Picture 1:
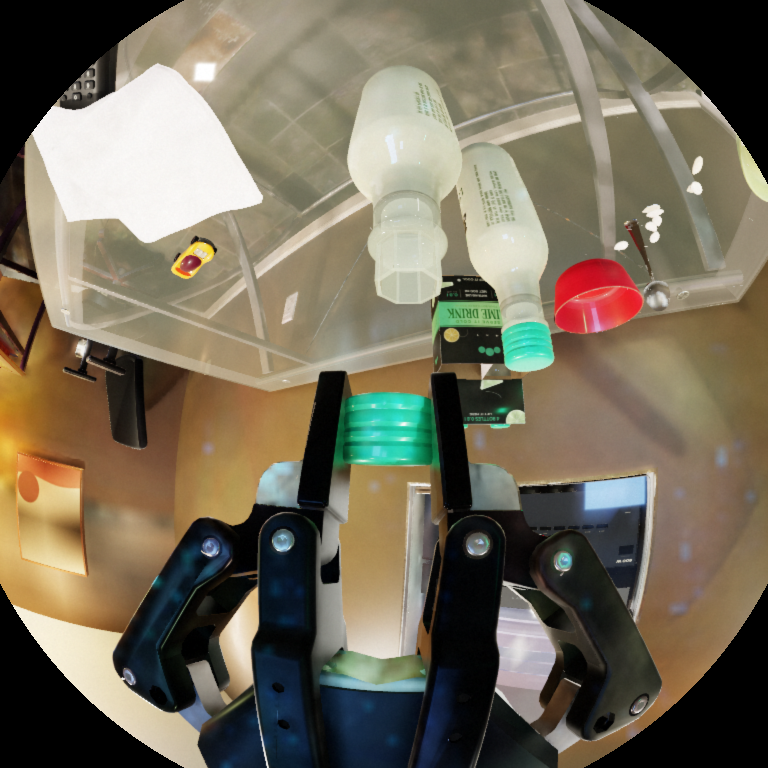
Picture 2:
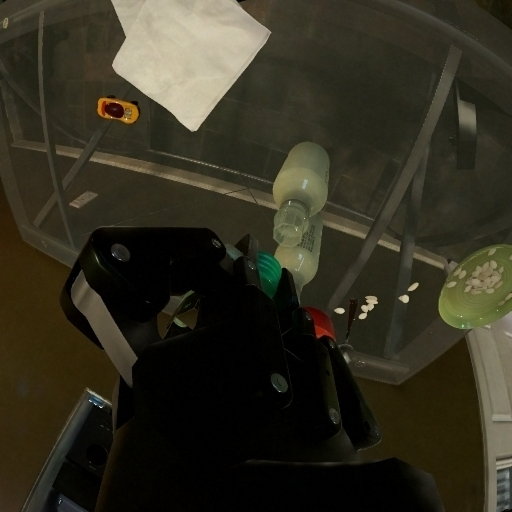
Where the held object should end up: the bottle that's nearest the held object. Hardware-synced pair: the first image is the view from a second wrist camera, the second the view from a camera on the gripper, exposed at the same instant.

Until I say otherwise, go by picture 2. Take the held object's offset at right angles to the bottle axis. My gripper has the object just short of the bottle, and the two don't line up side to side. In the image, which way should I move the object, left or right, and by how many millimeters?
Right, 9.5 mm
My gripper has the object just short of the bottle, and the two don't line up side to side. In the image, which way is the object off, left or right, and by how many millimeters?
Left, 9.5 mm
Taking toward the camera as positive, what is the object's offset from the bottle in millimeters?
-4.9 mm
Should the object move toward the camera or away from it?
toward
